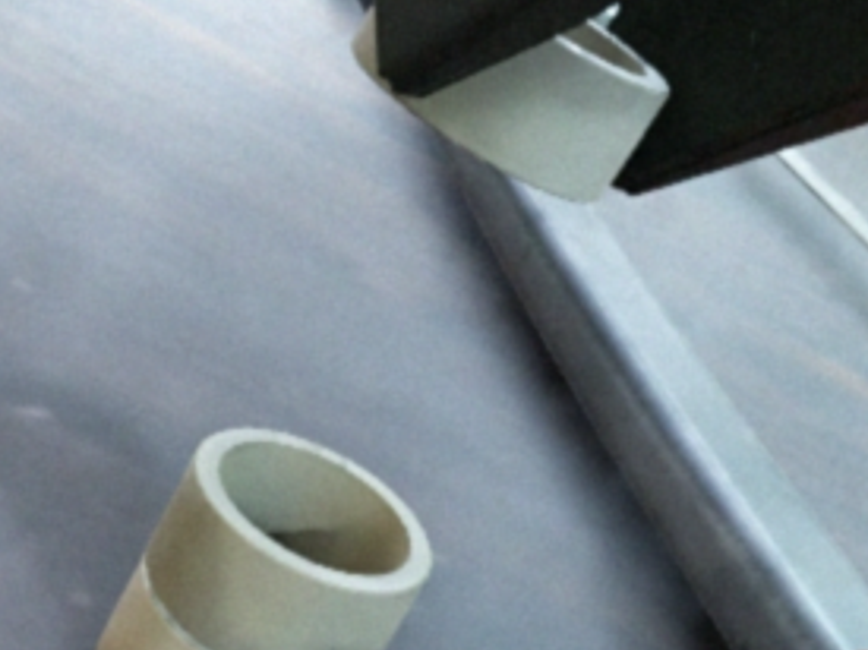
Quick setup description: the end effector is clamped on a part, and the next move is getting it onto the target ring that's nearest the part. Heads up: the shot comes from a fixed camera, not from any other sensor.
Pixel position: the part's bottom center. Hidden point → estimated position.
(475, 122)
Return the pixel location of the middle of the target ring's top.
(316, 506)
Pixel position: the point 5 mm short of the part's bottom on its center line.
(512, 63)
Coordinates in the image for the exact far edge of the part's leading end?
(488, 100)
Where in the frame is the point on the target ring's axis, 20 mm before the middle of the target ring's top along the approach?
(429, 302)
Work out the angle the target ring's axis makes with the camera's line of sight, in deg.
62 degrees
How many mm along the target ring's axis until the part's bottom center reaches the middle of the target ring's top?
34.8 mm
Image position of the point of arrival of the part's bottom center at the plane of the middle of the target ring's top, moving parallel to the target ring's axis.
(270, 498)
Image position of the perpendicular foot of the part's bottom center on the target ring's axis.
(521, 137)
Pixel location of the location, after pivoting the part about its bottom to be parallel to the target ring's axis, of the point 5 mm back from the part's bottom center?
(508, 62)
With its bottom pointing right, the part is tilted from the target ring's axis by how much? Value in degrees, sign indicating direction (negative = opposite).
-3
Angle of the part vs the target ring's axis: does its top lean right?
yes
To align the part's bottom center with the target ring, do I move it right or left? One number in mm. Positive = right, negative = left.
3.5
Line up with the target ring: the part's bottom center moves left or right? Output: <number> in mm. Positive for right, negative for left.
3.5
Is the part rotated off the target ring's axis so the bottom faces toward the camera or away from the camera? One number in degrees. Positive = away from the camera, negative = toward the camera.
-4
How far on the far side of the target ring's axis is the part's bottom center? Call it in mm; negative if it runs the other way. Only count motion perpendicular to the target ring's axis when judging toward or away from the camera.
-2.6
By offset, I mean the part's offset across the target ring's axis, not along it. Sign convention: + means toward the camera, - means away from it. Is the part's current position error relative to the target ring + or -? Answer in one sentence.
The error is +.
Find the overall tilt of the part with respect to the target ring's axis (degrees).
5 degrees
